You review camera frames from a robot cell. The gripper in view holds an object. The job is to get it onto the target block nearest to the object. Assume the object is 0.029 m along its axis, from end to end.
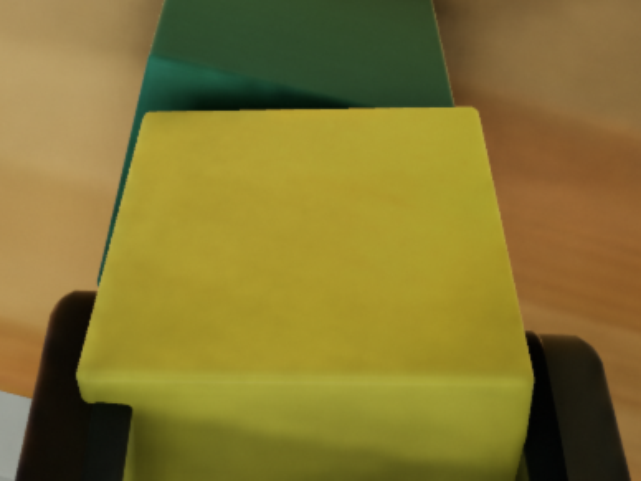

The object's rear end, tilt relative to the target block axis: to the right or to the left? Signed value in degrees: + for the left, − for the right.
0.6

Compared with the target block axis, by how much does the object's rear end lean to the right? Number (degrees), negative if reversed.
-0.6

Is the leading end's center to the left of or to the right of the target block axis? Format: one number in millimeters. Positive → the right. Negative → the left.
4.5

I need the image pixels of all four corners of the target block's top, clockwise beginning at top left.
(146, 53), (465, 131), (366, 351), (92, 291)

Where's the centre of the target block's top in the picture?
(266, 216)

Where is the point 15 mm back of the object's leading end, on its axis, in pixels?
(310, 354)

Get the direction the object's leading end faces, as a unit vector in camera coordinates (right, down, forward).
[0.06, -0.56, 0.83]

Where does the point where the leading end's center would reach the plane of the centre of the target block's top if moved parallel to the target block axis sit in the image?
(313, 214)

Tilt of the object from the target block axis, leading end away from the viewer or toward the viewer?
Toward

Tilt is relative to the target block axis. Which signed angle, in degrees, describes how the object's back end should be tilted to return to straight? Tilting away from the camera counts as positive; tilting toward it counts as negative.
-2.0°

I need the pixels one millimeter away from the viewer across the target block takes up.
8.0

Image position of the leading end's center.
(313, 230)

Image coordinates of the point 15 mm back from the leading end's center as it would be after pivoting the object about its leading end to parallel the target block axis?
(312, 350)

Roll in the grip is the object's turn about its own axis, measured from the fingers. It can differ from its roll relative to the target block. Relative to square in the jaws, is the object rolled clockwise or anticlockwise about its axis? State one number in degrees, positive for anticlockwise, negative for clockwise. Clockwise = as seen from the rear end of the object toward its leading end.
6.2

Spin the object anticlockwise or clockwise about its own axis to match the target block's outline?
Clockwise

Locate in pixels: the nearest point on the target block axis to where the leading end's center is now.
(265, 232)
